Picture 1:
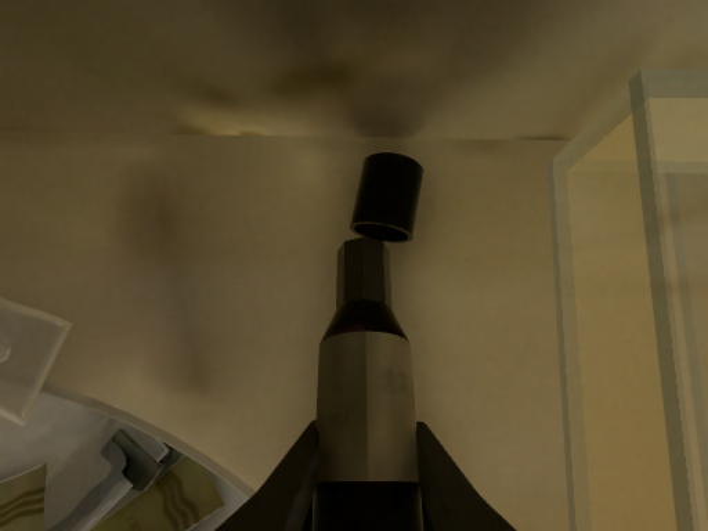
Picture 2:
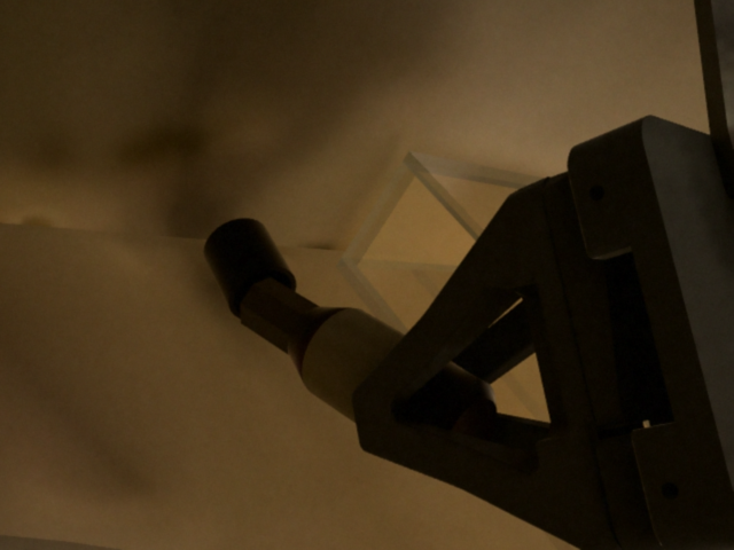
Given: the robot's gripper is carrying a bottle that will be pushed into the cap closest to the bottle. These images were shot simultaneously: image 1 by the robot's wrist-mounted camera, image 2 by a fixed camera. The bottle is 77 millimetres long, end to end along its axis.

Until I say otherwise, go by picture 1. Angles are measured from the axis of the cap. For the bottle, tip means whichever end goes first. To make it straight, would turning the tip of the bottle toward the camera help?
Yes
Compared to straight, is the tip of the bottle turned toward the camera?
No
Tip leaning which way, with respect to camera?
Away from the camera.
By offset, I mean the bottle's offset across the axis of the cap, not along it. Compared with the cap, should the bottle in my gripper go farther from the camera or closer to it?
It should go farther from the camera.
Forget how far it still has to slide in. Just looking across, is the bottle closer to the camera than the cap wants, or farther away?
closer
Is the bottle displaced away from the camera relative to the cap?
No
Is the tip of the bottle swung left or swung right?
It's swung left.
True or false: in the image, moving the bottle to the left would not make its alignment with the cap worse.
False
